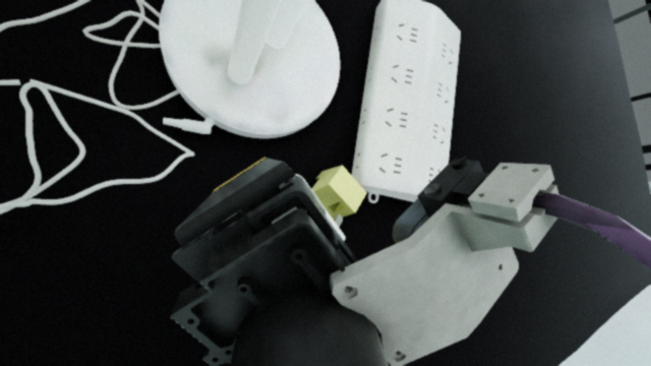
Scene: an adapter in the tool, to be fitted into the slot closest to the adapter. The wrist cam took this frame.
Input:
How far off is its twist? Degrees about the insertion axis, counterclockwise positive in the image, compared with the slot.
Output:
-12

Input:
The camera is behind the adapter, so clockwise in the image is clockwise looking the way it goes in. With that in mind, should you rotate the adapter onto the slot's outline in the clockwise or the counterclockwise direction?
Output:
Rotate it in the counterclockwise direction.

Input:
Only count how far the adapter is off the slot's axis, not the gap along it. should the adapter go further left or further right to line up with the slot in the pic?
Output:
further left

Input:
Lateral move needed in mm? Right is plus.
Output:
-3 mm
